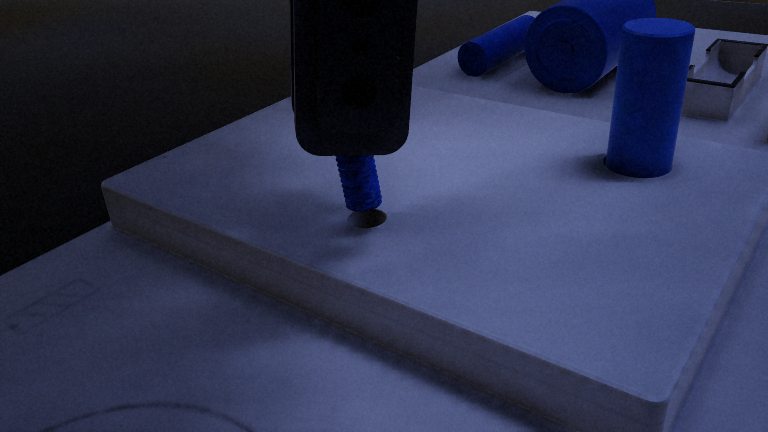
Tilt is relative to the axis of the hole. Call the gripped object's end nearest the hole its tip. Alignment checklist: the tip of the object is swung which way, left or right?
right

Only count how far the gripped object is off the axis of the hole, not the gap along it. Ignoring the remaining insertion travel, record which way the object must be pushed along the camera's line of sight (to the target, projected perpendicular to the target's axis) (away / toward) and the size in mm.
Away, 3.6 mm

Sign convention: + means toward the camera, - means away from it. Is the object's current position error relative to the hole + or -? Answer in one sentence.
The error is +.

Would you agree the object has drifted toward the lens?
Yes
